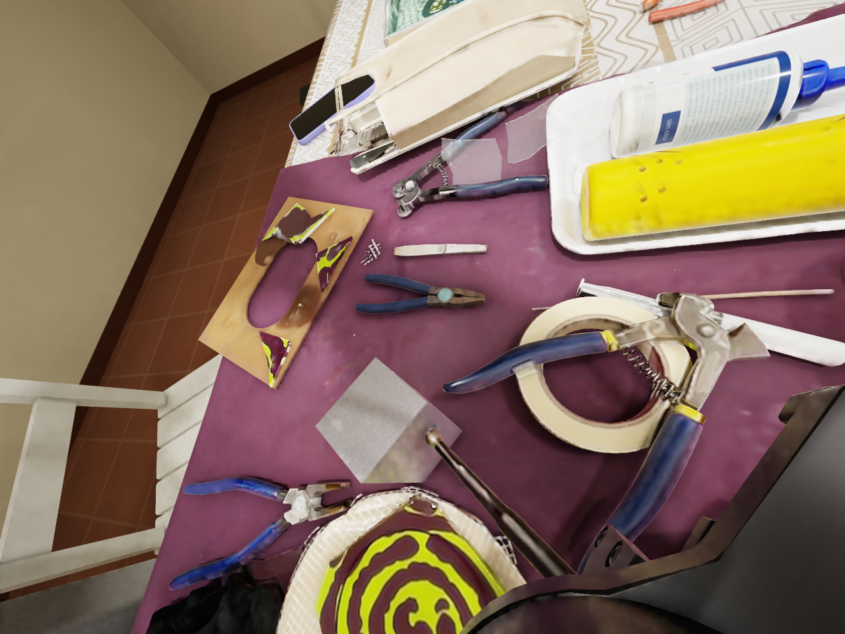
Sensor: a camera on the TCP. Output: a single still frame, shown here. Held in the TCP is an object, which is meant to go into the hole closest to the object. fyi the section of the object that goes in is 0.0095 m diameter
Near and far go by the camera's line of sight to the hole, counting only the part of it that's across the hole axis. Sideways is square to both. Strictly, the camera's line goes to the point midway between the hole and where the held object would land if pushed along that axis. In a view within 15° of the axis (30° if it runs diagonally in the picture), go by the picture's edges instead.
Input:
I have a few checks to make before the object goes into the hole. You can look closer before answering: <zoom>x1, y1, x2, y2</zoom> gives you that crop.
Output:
<zoom>380, 400, 480, 500</zoom>
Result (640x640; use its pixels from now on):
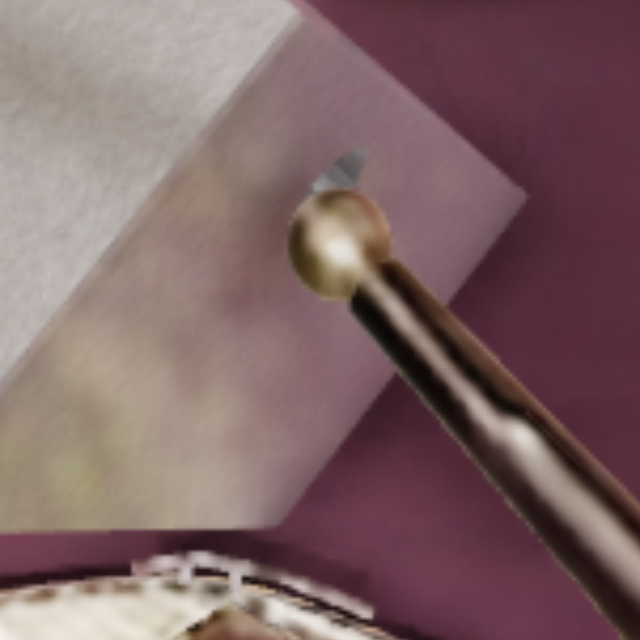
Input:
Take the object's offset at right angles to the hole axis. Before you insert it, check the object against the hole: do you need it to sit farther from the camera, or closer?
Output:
Farther
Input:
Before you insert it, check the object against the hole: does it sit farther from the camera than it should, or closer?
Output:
Closer
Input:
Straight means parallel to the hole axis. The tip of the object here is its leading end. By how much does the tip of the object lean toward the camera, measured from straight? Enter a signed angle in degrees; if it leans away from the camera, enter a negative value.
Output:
-12°
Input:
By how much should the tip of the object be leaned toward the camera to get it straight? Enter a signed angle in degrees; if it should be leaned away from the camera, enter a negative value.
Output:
12°
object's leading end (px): (306, 208)
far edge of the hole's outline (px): (339, 205)
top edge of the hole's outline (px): (365, 148)
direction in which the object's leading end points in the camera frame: [-0.61, -0.41, 0.68]
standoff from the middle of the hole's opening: 2 mm
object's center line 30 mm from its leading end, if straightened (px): (563, 451)
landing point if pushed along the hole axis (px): (288, 191)
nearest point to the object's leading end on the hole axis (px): (344, 210)
